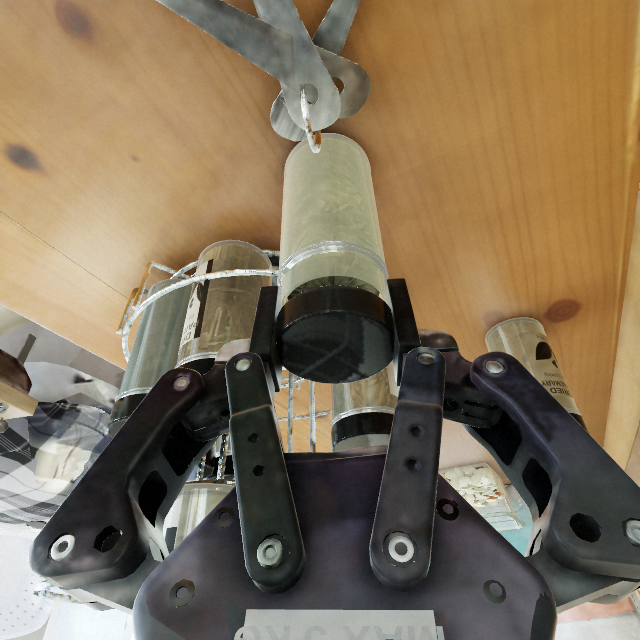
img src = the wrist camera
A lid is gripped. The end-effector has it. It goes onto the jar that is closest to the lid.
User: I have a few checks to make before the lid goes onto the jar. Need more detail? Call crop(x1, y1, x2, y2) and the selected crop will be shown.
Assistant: crop(250, 220, 440, 410)
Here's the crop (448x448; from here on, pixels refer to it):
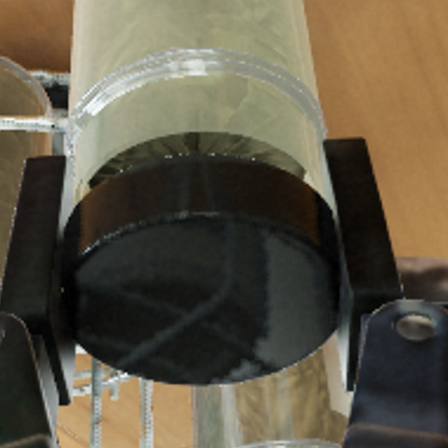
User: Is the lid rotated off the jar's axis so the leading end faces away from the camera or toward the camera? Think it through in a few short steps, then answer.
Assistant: If it were straight, the lid would be seen about 54° from end-on
It's seen about 51° from end-on
Its rear end leans 54 - 51 = 3° toward the camera, so its leading end points away from the camera
Final answer: away
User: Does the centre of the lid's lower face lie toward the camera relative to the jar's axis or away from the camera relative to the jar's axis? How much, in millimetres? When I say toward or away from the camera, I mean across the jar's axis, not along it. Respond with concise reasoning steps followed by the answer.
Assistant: Leading end at (200, 250), jar at (198, 212)
Gap along the axis ≈ 3.4 mm
Pushed straight on, it lands at (199, 233)
Its miss has a component of 21.7 px away from the camera
Scale that way ≈ 3.72 px/mm
Offset = 21.7 / 3.72 = 5.8 mm
Final answer: away, 5.8 mm
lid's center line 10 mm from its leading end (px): (202, 299)
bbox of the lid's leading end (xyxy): [62, 152, 340, 329]
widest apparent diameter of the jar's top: 253 px
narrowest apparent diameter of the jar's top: 157 px
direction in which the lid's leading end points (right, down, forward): [0.00, -0.76, 0.65]
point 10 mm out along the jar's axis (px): (201, 263)
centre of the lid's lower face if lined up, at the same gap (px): (199, 229)
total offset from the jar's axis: 5.8 mm
